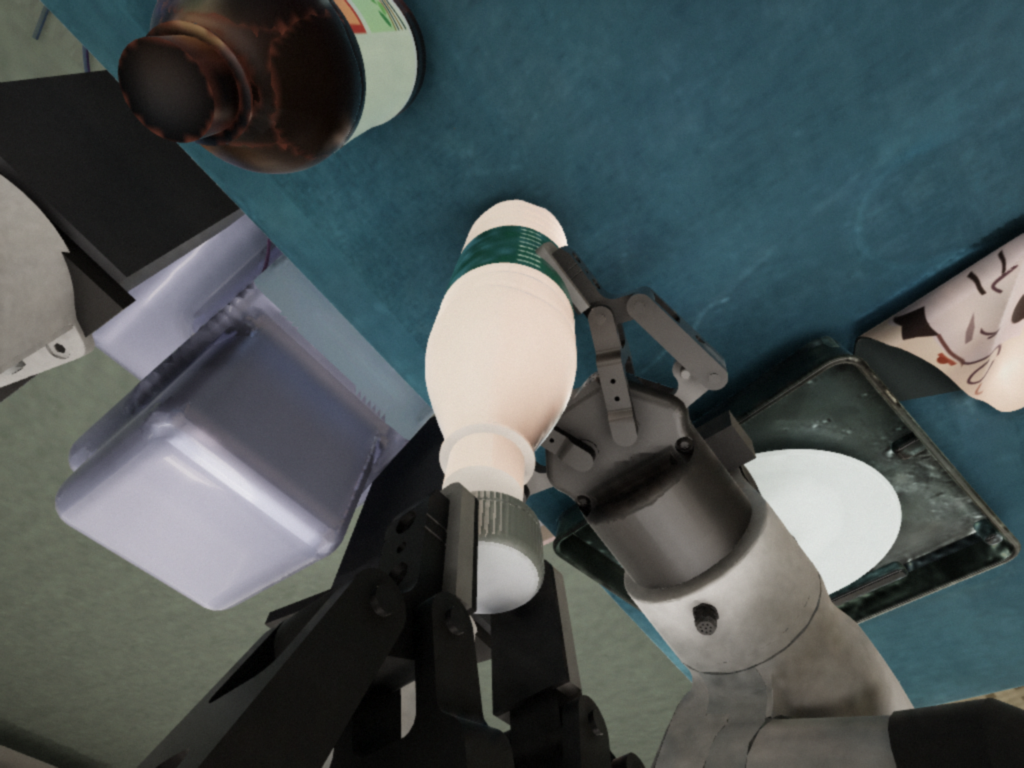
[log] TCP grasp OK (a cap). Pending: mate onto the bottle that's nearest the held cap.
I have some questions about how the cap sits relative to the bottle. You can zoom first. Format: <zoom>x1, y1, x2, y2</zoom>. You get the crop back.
<zoom>410, 420, 590, 600</zoom>
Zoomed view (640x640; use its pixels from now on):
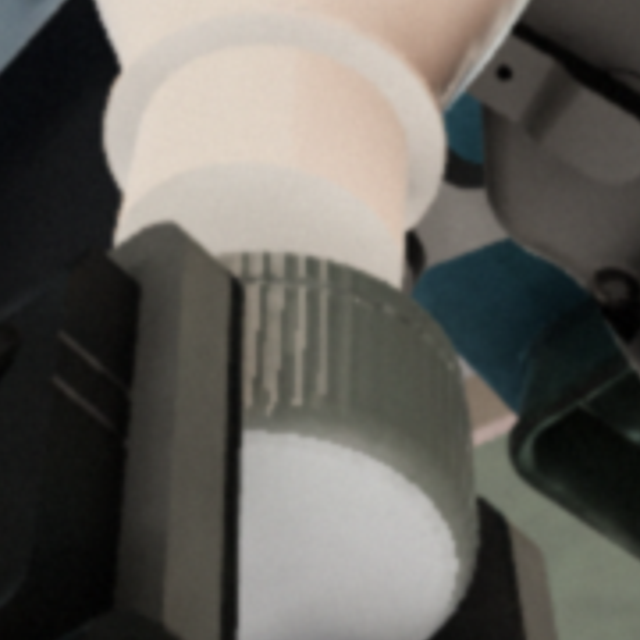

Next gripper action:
Tilt the cap's back end 3° to the left, pivoting on its leading end. Shift the cap 2.4 mm to the left and 1.6 mm nearer to the camera. Then guide it straight on.
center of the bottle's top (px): (256, 271)
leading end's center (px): (268, 392)
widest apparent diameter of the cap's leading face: 394 px
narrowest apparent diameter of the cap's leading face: 272 px
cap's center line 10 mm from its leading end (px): (262, 490)
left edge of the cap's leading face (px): (71, 373)
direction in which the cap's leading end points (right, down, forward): [0.01, -0.54, 0.84]
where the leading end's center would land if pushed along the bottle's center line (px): (282, 288)
